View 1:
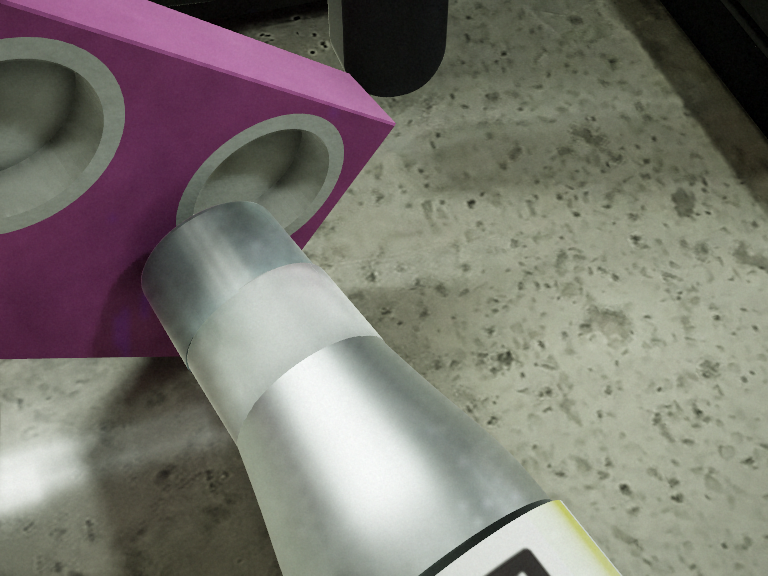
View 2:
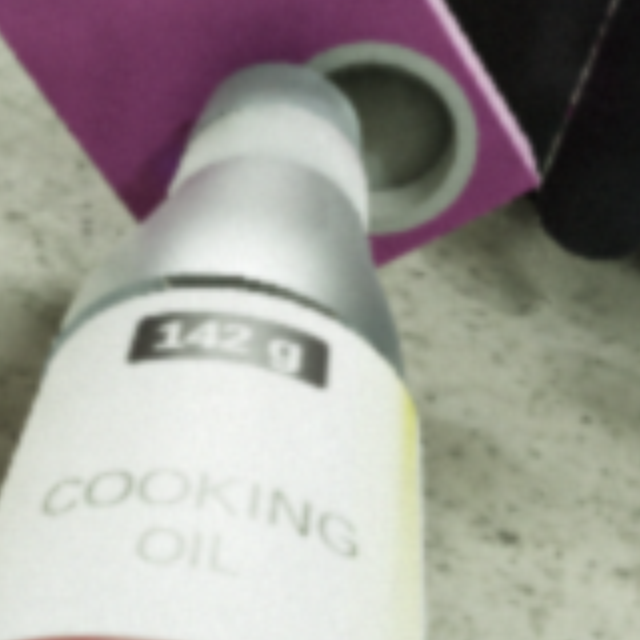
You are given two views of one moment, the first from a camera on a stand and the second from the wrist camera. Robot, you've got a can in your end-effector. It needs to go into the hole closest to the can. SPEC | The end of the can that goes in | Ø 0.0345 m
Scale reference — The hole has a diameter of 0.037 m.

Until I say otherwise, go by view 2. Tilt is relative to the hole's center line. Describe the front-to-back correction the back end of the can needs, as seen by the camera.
Leaning toward the camera
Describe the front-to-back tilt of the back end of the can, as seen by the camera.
Leaning away from the camera
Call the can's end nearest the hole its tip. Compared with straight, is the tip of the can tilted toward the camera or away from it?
The tip is tilted 3° toward the camera.
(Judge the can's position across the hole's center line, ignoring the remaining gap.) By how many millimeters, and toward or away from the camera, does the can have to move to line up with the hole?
3.3 mm away from the camera.
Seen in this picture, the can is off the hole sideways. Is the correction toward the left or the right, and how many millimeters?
Toward the right, 19.4 mm
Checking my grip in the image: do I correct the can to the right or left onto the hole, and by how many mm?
Right, 19.4 mm
